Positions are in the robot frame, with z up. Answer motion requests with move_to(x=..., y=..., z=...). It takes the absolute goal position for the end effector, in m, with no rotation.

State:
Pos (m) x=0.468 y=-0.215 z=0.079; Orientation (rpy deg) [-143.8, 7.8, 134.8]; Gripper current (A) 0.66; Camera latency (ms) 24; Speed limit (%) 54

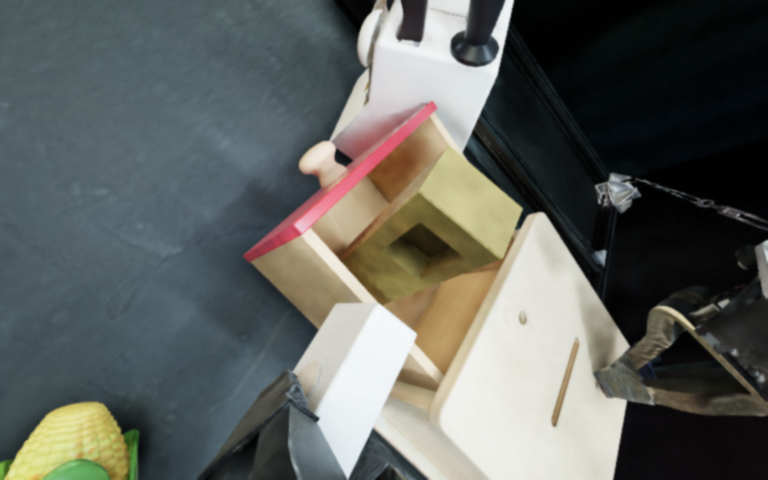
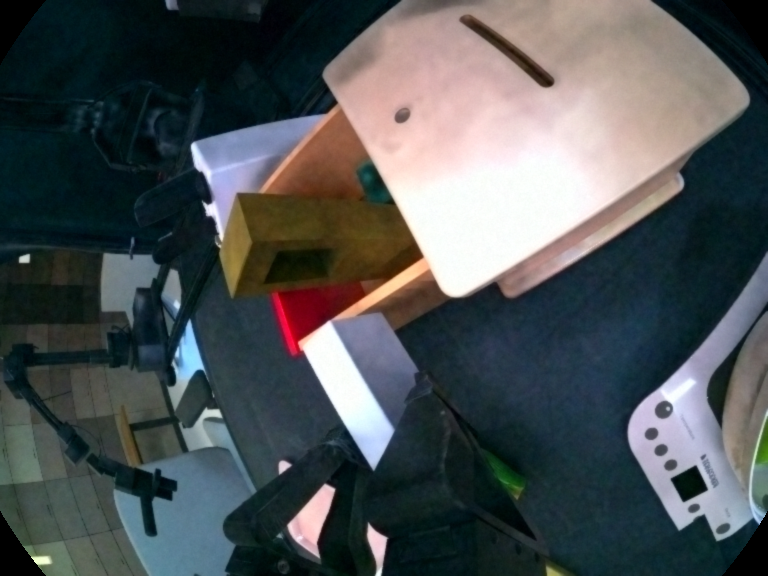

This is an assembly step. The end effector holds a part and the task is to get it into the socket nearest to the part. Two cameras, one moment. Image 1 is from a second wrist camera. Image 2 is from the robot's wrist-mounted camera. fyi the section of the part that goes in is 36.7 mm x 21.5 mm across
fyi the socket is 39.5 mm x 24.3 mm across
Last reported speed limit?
54%
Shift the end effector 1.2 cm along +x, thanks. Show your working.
Now at x=0.468 y=-0.215 z=0.079
Move by x=0.012 y=0.000 z=0.000
x: 0.468 + 0.012 = 0.480
y: -0.215 + 0.000 = -0.215
z: 0.079 + 0.000 = 0.079
=> move_to(x=0.480, y=-0.215, z=0.079)
